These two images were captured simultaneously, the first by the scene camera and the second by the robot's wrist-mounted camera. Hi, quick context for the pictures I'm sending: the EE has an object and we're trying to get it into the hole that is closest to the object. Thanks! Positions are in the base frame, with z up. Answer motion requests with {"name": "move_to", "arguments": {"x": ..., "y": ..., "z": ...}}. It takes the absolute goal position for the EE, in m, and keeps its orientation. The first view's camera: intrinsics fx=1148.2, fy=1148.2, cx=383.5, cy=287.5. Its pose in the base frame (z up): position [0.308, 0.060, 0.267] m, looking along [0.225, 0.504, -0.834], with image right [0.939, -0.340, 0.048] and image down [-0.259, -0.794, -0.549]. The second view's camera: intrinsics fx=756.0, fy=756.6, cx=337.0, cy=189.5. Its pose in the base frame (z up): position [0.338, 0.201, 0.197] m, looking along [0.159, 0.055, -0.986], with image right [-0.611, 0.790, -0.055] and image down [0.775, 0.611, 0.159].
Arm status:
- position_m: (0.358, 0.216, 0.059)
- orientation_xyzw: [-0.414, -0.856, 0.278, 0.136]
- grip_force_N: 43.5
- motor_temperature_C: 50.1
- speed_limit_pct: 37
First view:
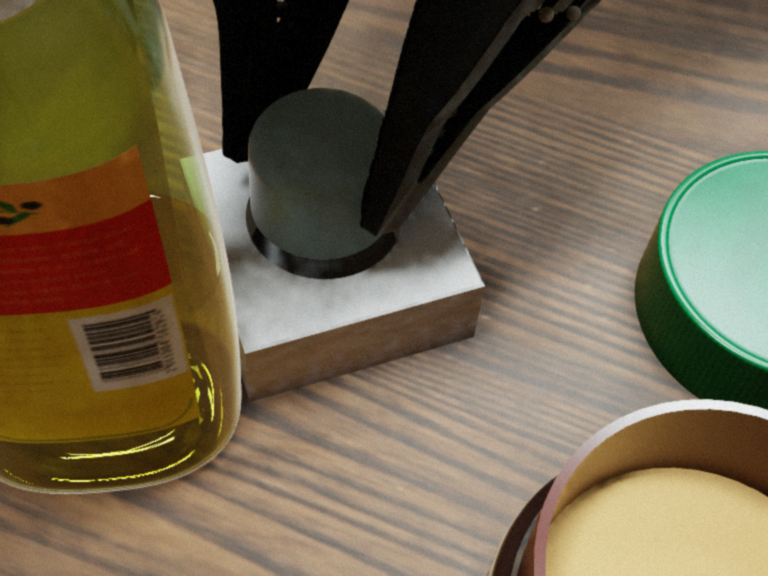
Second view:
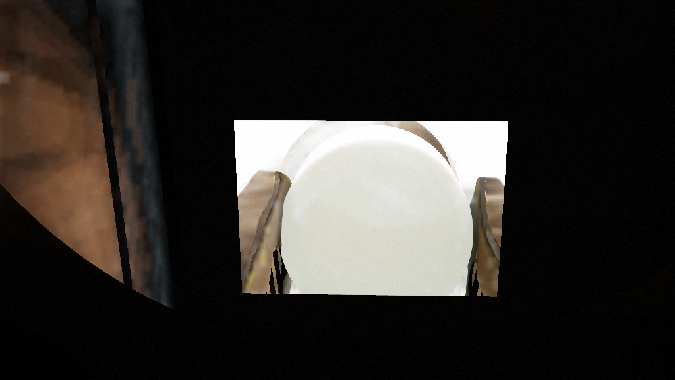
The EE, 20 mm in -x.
{"name": "move_to", "arguments": {"x": 0.338, "y": 0.216, "z": 0.059}}
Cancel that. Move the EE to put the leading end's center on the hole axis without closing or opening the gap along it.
{"name": "move_to", "arguments": {"x": 0.358, "y": 0.214, "z": 0.059}}
